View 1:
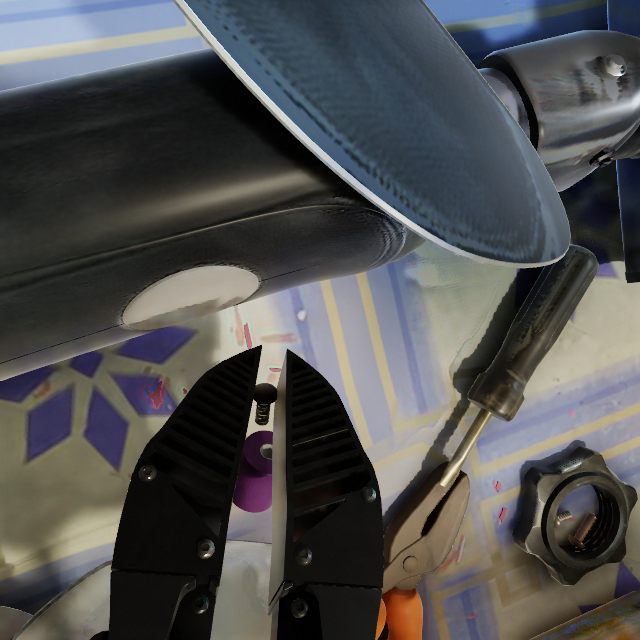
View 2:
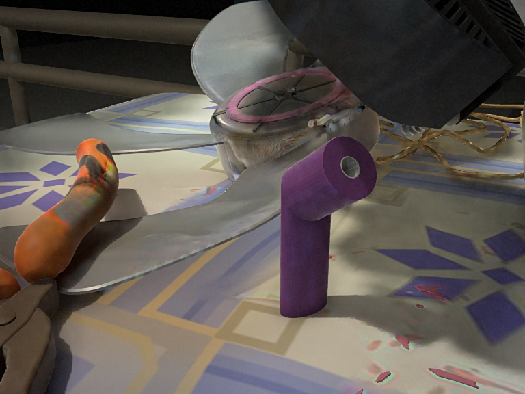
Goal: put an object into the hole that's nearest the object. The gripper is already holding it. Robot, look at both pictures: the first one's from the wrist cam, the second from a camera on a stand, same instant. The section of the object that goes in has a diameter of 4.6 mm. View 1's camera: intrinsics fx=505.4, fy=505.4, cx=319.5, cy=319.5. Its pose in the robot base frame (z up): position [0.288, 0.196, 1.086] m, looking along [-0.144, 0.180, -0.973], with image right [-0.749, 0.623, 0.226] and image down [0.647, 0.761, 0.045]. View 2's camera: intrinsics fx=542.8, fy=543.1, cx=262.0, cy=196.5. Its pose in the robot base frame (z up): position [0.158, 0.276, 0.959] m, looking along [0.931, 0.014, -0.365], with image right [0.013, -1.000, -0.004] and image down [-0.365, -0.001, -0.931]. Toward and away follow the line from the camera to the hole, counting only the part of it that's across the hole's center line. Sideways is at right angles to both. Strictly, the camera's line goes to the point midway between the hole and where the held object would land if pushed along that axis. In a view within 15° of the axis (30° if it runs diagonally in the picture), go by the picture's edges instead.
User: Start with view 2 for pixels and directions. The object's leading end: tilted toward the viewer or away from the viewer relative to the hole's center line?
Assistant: Toward

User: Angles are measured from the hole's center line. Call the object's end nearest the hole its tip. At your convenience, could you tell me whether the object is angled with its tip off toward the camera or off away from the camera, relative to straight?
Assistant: Toward
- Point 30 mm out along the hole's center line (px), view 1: (295, 393)
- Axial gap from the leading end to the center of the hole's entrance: 15.8 mm
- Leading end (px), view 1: (261, 424)
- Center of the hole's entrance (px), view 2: (350, 167)
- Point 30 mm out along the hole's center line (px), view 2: (425, 124)
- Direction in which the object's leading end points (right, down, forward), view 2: [-0.62, 0.31, 0.72]
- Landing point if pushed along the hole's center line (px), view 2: (364, 153)
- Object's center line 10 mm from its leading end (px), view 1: (263, 402)

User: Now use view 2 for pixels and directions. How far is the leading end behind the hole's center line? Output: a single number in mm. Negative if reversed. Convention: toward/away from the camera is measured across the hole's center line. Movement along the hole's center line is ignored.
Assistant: +7.6
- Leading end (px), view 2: (401, 132)
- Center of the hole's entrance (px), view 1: (269, 451)
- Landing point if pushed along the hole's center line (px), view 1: (249, 454)

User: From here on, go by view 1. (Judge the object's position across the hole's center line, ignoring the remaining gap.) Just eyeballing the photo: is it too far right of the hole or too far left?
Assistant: It's too far left.

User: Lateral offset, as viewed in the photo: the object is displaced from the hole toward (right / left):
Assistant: Left

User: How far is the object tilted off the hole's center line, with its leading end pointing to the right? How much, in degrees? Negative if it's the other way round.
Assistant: +11
